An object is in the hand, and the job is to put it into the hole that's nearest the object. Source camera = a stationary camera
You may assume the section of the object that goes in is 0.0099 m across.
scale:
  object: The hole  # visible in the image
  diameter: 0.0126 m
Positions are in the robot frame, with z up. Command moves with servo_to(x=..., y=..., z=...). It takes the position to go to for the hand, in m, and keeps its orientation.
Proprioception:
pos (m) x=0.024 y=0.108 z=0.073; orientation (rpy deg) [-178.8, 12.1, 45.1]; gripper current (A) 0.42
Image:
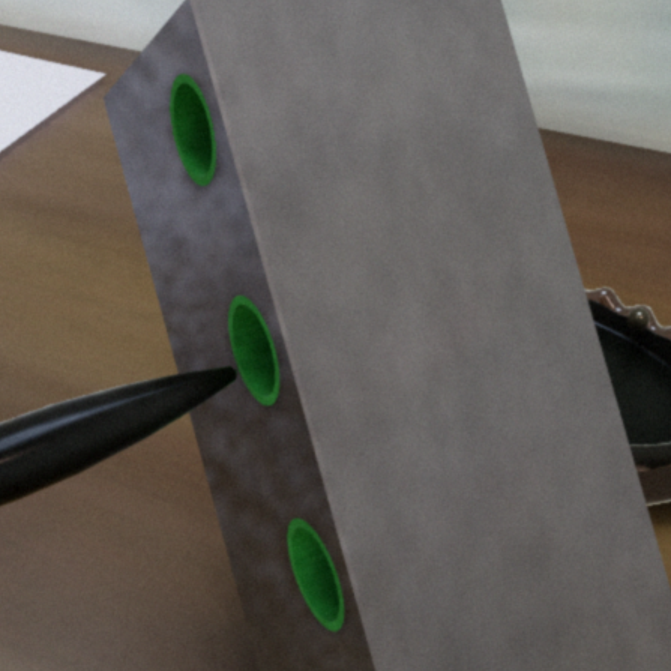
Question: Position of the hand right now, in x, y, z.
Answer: x=0.024 y=0.108 z=0.073
